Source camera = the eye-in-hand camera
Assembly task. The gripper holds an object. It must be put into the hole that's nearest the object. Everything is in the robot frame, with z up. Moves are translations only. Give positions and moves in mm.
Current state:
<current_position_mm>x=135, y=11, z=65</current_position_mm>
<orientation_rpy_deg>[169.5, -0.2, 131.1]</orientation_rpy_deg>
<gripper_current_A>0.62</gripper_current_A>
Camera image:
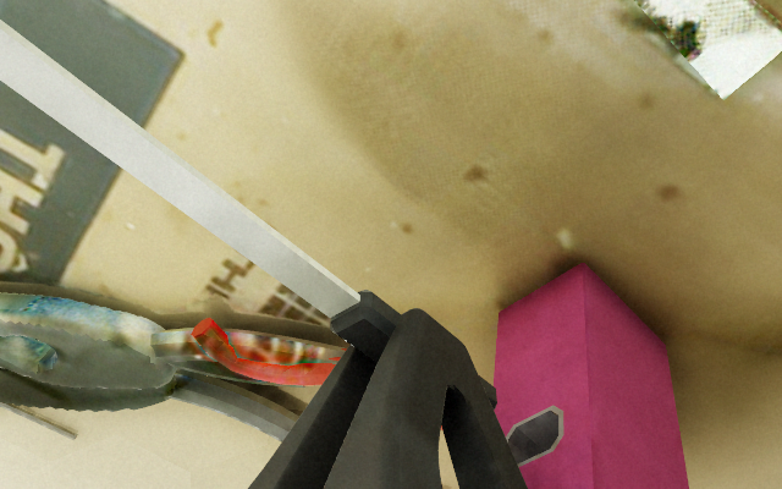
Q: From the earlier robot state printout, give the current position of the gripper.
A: x=135, y=11, z=65

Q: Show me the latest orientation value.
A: [169.5, -0.2, 131.1]
